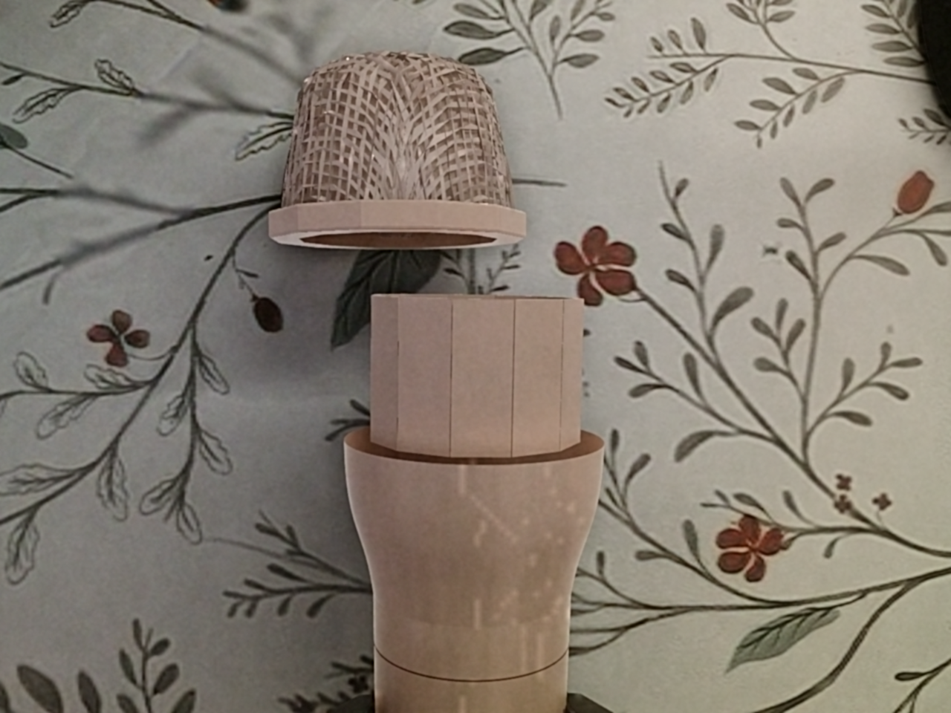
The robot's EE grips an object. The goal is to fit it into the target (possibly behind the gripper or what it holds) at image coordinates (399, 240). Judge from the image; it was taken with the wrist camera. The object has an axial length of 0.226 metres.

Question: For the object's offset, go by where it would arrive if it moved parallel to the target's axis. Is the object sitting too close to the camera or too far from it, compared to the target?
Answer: Too close
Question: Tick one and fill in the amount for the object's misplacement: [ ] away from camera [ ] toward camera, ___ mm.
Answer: Toward camera, 25.4 mm
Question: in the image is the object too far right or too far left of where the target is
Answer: too far right
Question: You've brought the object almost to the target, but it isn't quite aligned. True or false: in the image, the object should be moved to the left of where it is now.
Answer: True
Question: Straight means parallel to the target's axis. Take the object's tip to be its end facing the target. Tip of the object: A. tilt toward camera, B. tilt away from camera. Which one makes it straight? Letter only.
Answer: B
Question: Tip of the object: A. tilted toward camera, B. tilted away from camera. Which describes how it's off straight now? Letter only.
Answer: A
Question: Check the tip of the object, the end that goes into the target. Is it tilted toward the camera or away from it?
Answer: Toward the camera
